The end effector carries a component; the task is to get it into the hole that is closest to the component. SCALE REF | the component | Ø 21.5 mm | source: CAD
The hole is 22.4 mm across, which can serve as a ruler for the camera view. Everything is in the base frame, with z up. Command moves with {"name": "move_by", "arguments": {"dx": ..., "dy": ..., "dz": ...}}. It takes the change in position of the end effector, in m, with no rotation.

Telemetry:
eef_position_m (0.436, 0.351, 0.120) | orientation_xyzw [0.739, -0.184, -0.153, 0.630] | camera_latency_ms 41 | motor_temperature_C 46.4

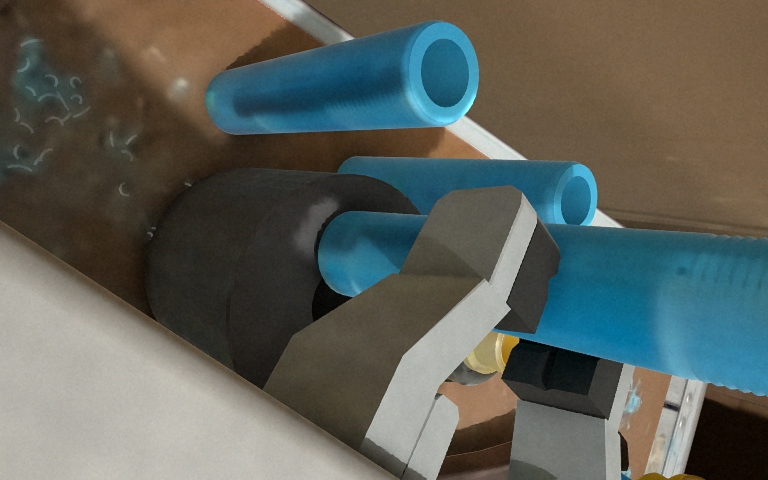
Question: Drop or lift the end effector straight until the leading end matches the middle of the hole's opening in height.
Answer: {"name": "move_by", "arguments": {"dx": 0.000, "dy": 0.000, "dz": -0.003}}
